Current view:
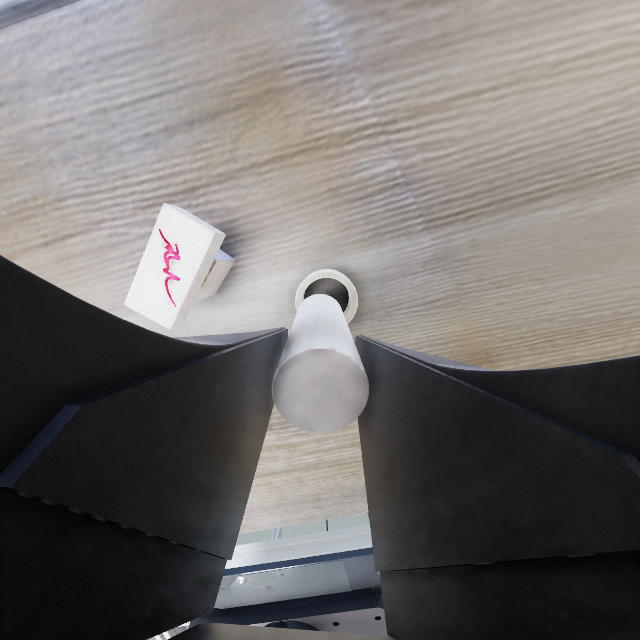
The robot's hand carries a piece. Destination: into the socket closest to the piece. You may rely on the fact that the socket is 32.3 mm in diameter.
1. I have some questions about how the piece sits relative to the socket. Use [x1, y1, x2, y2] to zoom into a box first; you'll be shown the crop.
[220, 270, 400, 450]
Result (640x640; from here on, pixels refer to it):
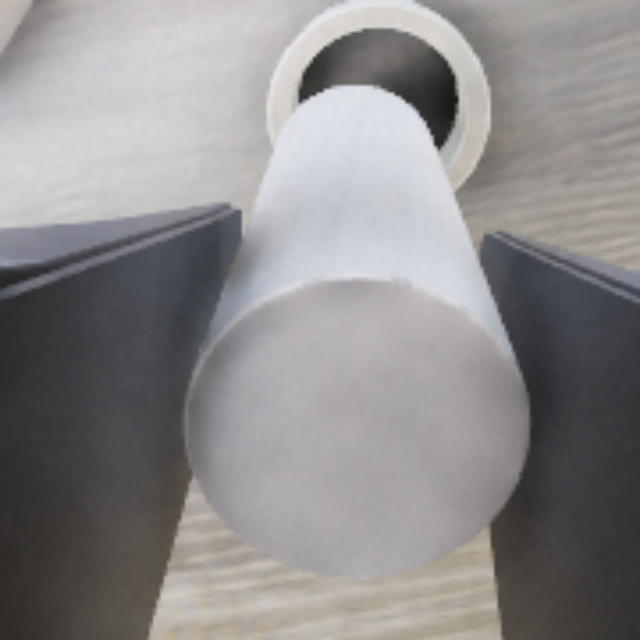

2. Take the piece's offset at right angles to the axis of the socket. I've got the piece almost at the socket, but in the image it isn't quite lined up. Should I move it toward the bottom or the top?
top

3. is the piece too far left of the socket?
yes

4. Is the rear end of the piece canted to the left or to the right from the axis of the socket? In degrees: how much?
Right, 1 degree
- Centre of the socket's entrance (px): [378, 115]
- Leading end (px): [355, 164]
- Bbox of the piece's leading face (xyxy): [274, 85, 435, 240]
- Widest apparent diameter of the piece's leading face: 162 px
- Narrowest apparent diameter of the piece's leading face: 155 px
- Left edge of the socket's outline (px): [288, 115]
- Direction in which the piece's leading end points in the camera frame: [0.00, -0.27, 0.96]
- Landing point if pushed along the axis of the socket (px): [355, 159]
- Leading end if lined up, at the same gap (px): [378, 120]
